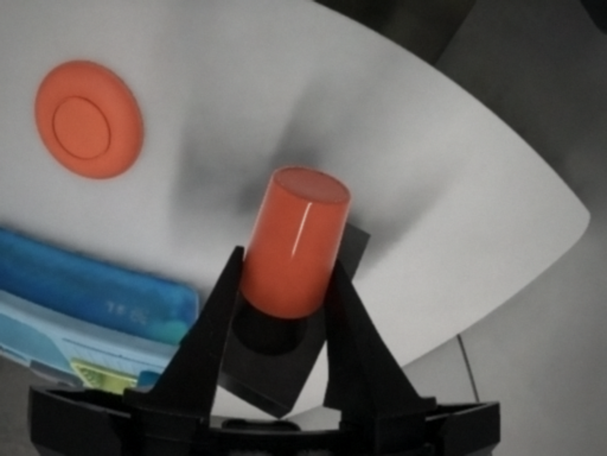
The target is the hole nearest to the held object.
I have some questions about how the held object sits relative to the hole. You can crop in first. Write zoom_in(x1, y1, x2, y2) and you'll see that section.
zoom_in(120, 120, 420, 420)
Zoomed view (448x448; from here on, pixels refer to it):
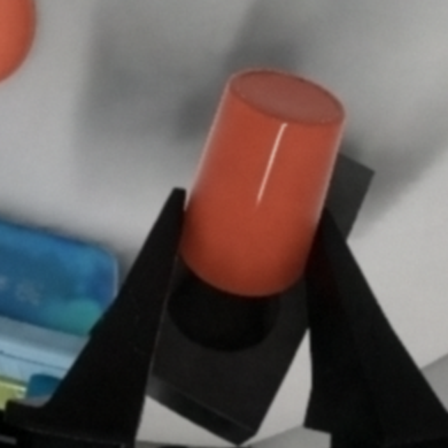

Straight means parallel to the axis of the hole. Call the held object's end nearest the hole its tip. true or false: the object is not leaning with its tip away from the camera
true

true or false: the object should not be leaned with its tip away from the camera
false

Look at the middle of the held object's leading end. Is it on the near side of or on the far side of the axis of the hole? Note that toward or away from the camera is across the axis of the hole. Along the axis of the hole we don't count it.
Far side

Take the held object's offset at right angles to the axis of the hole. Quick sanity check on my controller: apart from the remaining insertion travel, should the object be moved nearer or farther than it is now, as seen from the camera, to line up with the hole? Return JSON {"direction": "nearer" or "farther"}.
{"direction": "nearer"}

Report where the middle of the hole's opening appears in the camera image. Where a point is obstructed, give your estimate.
(223, 297)

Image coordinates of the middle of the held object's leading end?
(242, 245)

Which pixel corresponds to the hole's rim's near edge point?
(204, 347)

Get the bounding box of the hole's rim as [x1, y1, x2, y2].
[164, 248, 279, 351]

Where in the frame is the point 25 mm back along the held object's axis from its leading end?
(261, 183)

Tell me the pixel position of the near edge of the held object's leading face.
(224, 291)

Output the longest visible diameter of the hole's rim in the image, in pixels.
117 px

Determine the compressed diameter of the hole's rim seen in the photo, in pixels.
101 px

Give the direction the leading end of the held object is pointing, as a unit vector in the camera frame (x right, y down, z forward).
[-0.25, 0.81, 0.52]

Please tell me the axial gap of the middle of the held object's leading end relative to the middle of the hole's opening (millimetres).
27.1 mm

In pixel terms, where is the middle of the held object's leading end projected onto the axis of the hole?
(238, 257)

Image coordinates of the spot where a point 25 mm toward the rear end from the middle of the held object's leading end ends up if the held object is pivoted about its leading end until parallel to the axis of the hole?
(262, 196)

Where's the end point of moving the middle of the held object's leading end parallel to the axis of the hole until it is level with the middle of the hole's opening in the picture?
(227, 286)

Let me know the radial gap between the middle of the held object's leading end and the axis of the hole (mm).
4.8 mm
